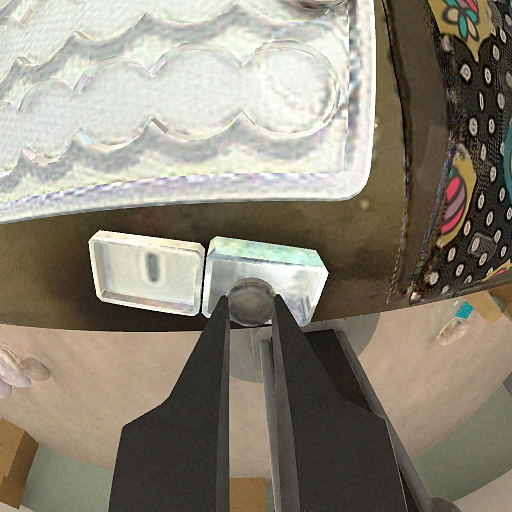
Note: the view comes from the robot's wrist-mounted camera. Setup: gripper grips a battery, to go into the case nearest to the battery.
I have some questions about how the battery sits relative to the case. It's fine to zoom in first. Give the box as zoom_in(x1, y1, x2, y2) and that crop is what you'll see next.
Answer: zoom_in(120, 180, 380, 440)
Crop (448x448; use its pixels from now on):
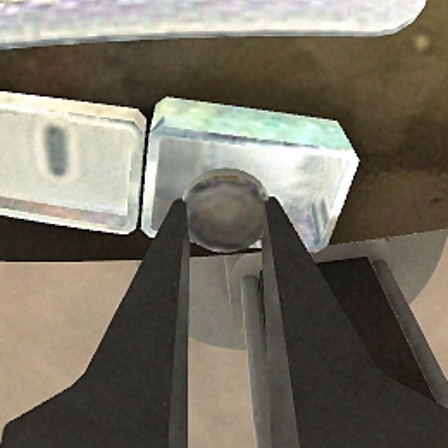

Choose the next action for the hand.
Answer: Tilt the battery's tail end 7° to the far side, pivoting on its leading end. Shift the battery 3 mm right. Then guide it straight in.
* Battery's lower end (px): [225, 204]
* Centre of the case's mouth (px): [247, 196]
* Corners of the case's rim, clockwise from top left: [159, 134], [350, 158], [318, 246], [149, 230]
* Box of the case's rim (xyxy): [149, 134, 350, 246]
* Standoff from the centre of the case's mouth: 1 mm
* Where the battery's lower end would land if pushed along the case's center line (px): [225, 198]
